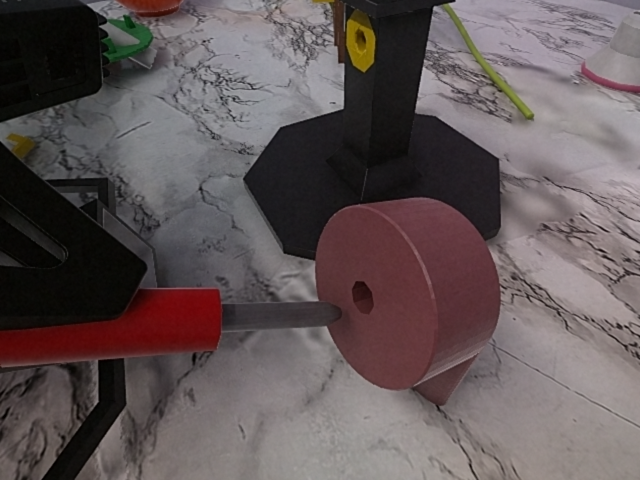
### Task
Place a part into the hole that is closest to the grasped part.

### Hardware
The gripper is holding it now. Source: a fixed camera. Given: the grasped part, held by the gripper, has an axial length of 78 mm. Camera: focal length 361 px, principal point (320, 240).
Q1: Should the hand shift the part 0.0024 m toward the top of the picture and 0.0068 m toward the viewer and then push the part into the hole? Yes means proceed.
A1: No. Tilt the part's rear end 13 degrees toward the bottom of the picture, pivoting on its leading end. Then make that move, and push it straight in.
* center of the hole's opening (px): (362, 297)
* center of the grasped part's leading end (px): (340, 312)
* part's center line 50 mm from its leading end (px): (157, 320)
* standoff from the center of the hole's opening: 0.0046 m
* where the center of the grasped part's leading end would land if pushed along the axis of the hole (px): (352, 309)
